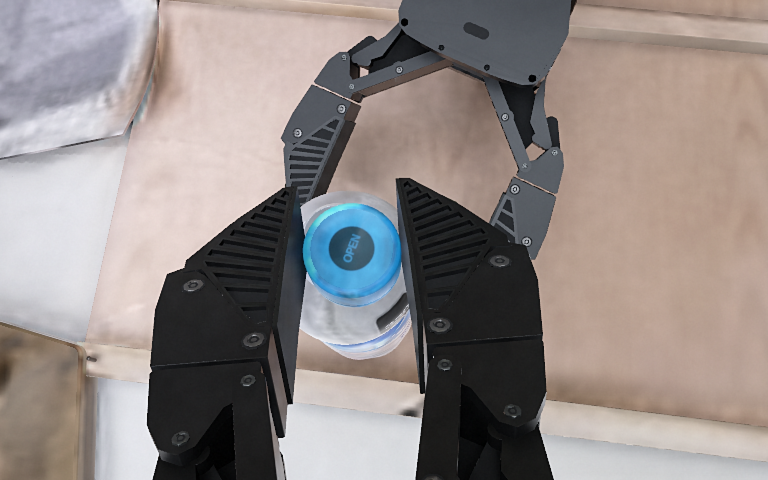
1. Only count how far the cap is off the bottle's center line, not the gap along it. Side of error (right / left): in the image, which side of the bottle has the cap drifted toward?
Right
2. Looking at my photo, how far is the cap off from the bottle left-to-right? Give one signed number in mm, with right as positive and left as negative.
+6.7 mm
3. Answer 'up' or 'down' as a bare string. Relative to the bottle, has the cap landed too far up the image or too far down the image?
down
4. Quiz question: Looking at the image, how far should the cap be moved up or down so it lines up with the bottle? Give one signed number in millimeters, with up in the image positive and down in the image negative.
+9.5 mm
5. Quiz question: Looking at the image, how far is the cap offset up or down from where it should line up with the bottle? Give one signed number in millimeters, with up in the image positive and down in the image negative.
-9.5 mm
